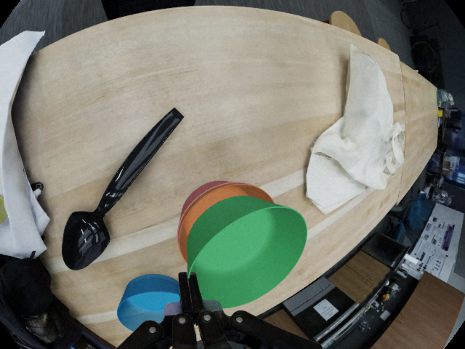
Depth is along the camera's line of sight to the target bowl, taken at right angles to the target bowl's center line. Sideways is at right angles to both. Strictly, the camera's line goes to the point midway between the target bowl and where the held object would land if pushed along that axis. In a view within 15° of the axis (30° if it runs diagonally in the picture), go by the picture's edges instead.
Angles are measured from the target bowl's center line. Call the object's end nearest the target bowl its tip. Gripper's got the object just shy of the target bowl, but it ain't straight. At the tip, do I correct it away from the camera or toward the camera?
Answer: Away

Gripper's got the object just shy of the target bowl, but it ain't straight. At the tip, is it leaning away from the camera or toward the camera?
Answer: Toward

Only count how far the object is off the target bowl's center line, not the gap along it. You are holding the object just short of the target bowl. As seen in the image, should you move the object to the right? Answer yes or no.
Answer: Yes

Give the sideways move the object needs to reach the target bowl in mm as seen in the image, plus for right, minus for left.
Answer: +1.8 mm

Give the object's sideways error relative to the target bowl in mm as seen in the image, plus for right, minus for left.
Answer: -1.8 mm

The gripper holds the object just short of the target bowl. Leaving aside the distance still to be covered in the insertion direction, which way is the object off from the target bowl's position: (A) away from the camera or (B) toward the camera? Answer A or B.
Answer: B

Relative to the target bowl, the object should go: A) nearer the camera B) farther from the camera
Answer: B
